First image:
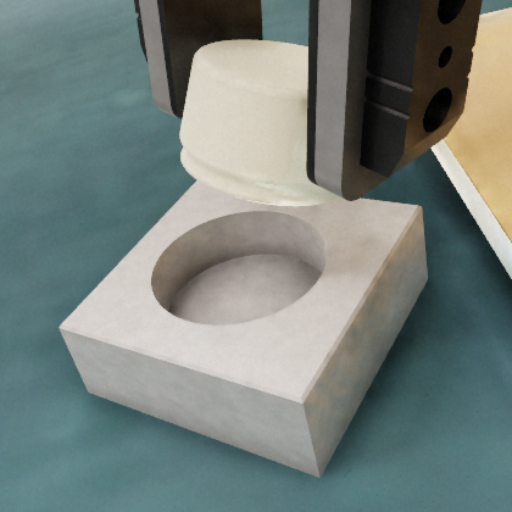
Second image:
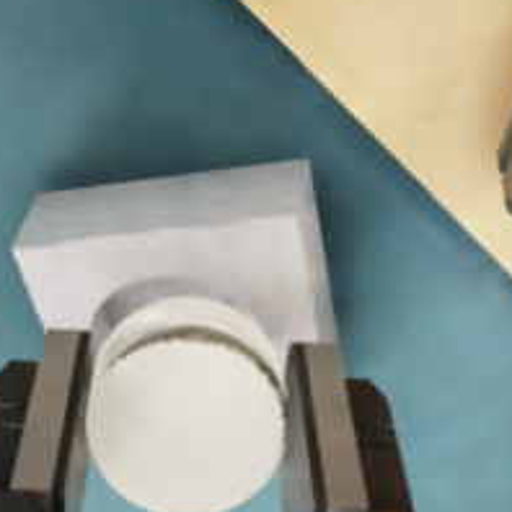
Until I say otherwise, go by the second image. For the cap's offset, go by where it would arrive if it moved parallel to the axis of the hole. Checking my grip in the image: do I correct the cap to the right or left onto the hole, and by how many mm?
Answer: Left, 3 mm
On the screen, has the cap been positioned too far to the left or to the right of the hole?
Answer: It has been positioned too far to the right.
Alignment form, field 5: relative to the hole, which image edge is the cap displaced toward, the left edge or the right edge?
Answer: Right edge
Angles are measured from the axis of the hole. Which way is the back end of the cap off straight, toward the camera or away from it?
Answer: Toward the camera, by 21°.
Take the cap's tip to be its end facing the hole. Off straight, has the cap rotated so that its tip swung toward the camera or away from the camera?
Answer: Away from the camera
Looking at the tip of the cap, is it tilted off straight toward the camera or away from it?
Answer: Away
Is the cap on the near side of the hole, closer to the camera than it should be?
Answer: Yes
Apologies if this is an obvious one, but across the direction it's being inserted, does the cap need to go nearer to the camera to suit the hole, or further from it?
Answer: further
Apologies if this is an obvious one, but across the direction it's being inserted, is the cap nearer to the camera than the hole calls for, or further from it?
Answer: nearer
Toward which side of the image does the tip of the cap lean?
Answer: Left
